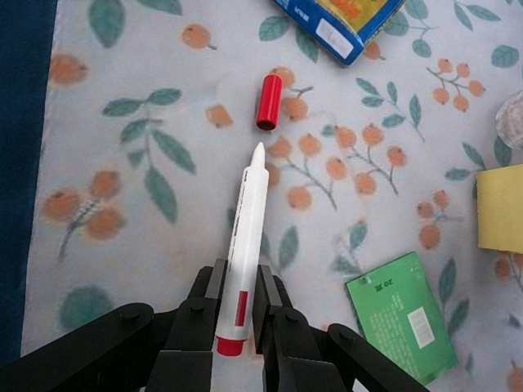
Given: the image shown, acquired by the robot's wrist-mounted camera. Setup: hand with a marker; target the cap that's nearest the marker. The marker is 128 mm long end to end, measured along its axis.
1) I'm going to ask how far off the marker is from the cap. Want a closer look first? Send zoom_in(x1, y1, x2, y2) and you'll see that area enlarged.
zoom_in(210, 90, 310, 190)
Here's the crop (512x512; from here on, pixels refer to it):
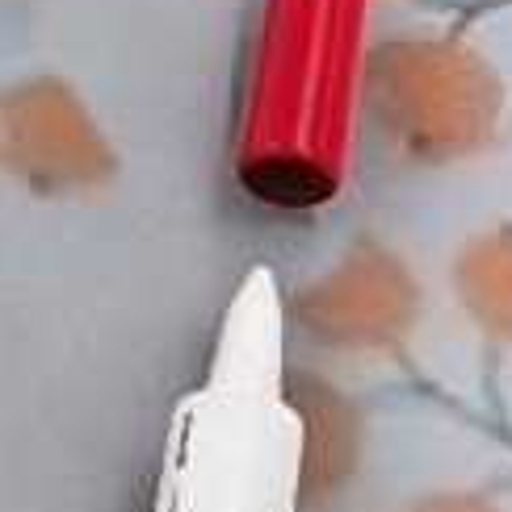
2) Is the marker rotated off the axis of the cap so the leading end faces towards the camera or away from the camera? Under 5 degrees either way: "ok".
Away
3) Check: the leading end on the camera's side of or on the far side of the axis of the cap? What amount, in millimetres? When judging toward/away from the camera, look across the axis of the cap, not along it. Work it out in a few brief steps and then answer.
Leading end at [261, 272], cap at [287, 183]
Gap along the axis ≈ 13.4 mm
Pushed straight in, it lands at [275, 189]
Its miss has a component of 7.9 px away from the camera
Scale that way ≈ 3.36 px/mm
Offset = 7.9 / 3.36 = 2.4 mm
Answer: 2.4 mm to the far side
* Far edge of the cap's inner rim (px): [283, 205]
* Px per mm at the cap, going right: 6.8
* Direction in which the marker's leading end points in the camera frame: [0.12, -0.91, 0.40]
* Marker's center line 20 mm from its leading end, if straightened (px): [240, 400]
